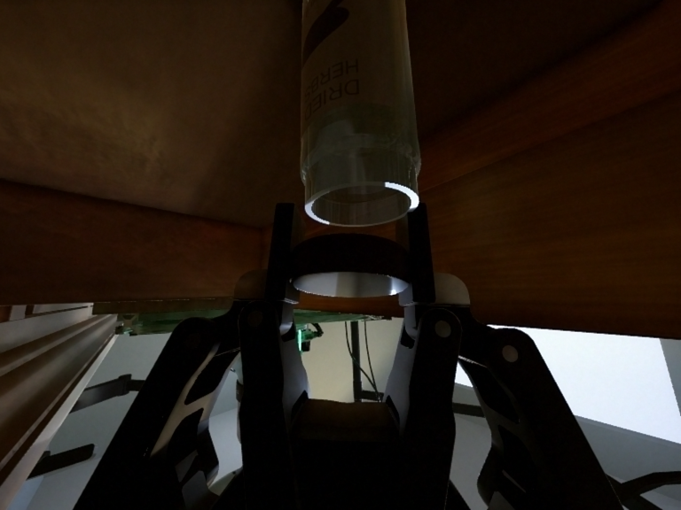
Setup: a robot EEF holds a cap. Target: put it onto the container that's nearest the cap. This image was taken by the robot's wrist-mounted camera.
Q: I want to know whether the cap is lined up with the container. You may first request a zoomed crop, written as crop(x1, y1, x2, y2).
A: crop(240, 100, 450, 310)
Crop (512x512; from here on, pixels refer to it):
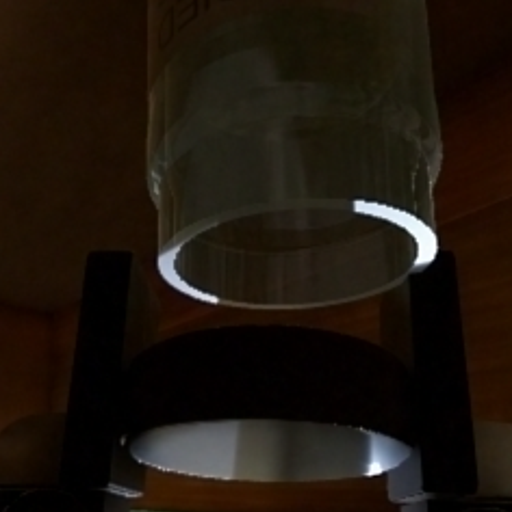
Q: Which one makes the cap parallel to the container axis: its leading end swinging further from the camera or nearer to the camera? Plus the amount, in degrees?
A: nearer, 11 degrees
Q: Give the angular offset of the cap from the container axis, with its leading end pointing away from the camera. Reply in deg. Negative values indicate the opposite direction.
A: 11
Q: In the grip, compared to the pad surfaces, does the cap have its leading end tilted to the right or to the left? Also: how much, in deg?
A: 0 degrees
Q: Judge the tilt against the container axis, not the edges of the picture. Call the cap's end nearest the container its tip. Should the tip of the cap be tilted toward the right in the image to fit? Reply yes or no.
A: no
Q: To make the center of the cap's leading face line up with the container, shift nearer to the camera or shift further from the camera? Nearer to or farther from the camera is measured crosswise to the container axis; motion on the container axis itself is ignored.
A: nearer
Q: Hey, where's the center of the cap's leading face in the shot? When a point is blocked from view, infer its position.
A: (266, 384)
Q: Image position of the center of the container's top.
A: (294, 268)
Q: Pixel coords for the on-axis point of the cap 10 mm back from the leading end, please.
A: (265, 444)
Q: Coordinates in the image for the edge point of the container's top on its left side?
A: (161, 276)
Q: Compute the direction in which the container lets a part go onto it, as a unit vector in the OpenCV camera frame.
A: [-0.03, -0.98, 0.17]
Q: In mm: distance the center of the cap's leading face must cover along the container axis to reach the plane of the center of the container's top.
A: 14.8 mm
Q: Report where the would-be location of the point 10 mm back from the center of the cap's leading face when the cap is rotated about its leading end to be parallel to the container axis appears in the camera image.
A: (269, 446)
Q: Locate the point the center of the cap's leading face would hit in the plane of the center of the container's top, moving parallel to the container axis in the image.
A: (263, 297)
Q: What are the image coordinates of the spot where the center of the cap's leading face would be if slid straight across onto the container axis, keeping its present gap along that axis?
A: (299, 369)
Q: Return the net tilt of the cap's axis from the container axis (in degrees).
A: 11 degrees
